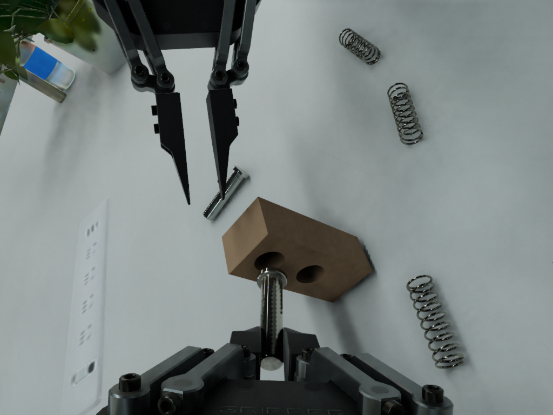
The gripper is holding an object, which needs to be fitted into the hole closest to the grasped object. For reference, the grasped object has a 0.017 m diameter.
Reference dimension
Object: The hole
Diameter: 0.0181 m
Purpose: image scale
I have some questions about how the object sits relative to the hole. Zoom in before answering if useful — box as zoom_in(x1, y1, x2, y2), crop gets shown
zoom_in(180, 210, 360, 390)
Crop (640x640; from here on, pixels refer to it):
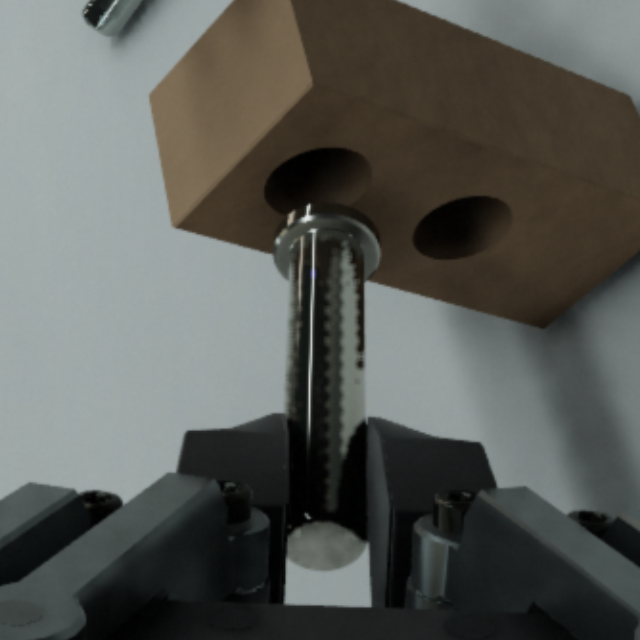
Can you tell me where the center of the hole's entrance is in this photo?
[318, 183]
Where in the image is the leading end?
[326, 241]
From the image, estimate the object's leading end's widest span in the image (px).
107 px
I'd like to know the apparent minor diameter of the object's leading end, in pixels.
80 px
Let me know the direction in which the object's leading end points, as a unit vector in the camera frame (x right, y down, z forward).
[0.00, -0.55, 0.84]
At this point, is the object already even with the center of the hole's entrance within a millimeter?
no
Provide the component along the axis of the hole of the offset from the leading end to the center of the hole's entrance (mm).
10 mm
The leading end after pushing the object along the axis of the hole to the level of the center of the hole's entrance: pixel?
[314, 191]
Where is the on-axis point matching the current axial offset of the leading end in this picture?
[331, 233]
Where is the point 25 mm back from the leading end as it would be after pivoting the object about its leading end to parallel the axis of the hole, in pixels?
[361, 377]
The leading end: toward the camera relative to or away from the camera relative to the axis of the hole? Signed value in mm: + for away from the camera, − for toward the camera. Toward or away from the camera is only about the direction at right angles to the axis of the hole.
2
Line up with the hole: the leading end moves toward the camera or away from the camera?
toward
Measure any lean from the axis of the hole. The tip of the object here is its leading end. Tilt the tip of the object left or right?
Left
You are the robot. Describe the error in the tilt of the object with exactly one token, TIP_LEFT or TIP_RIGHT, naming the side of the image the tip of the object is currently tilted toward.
TIP_RIGHT
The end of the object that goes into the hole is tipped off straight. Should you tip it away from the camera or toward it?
toward
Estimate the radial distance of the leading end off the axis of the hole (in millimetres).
2 mm
